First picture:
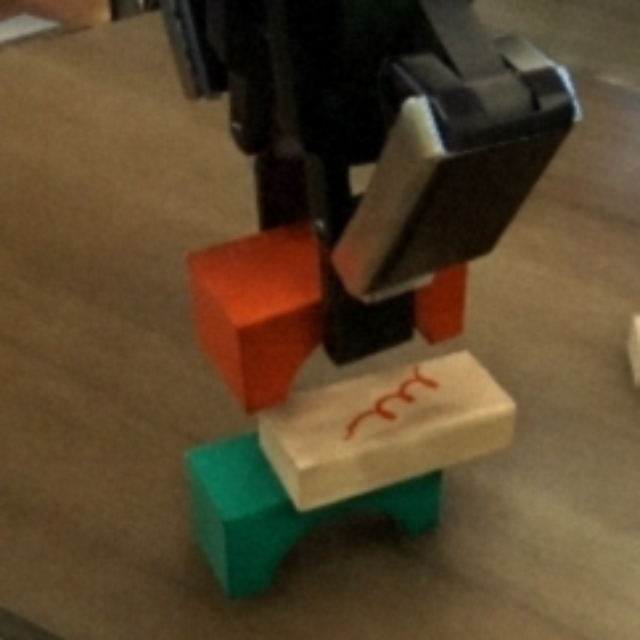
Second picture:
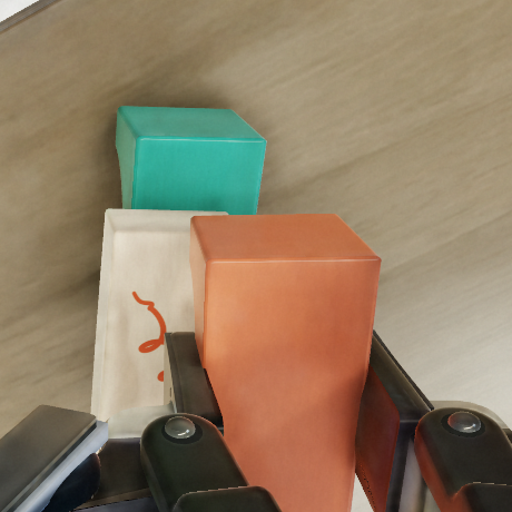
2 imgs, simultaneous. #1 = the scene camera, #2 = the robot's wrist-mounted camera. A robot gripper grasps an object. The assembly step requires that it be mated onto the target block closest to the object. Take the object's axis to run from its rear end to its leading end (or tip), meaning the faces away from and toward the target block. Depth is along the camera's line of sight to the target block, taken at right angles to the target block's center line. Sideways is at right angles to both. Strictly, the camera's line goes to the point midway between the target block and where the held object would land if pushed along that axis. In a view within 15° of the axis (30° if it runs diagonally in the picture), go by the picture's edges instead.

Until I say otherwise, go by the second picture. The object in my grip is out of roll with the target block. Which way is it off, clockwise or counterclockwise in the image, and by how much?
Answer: Counterclockwise, by 4°.
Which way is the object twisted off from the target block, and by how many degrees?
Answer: Counterclockwise, 4°
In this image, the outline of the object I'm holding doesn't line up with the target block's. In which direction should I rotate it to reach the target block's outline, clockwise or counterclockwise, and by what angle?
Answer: Clockwise, 4°.
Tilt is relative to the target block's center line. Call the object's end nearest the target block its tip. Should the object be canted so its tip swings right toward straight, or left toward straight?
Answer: Left
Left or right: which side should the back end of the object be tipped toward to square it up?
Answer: Right
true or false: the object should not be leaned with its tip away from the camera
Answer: true
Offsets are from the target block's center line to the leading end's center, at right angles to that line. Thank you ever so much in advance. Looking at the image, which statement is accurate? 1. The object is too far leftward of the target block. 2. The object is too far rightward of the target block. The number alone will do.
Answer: 2
